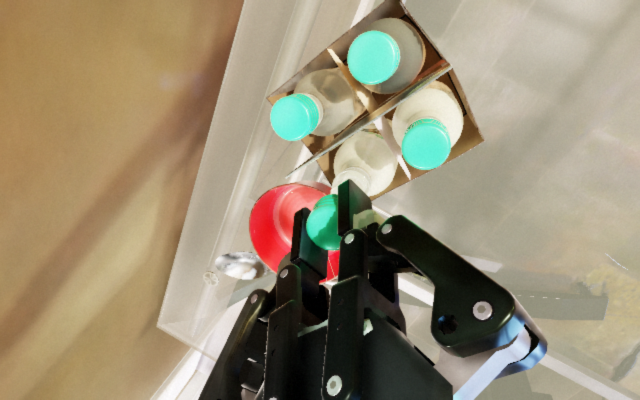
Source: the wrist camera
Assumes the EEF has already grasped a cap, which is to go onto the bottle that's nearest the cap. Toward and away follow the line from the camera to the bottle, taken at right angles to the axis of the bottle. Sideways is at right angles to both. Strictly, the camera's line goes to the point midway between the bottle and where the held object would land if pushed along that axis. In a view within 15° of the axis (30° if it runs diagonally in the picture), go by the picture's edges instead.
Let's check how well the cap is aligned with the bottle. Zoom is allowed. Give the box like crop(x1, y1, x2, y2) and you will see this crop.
crop(280, 170, 380, 270)
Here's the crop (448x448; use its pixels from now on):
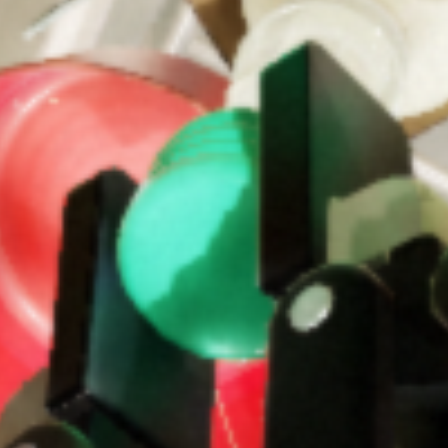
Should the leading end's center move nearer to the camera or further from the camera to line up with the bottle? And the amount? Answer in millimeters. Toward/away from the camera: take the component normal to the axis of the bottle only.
Further, 0.3 mm
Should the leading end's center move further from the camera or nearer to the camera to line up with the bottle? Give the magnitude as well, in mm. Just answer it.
Further, 0.3 mm
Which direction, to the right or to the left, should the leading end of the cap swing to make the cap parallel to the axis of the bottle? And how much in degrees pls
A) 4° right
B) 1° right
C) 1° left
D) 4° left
A
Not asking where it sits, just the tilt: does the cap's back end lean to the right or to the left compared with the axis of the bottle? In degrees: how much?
Right, 4°
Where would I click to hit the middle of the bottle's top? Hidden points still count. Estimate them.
[292, 127]
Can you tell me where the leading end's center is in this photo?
[252, 200]
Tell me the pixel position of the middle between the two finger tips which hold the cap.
[240, 167]
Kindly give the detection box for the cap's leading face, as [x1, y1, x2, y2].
[150, 104, 357, 291]
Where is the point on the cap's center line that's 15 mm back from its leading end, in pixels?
[227, 260]
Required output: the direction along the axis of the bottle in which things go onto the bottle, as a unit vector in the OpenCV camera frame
[0.28, -0.37, 0.89]
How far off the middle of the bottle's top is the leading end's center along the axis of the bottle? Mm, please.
24.5 mm
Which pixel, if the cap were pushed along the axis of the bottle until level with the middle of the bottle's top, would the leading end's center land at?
[295, 126]
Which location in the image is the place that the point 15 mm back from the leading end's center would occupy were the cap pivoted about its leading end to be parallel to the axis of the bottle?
[220, 254]
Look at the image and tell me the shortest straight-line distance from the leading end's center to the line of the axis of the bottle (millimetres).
0.4 mm
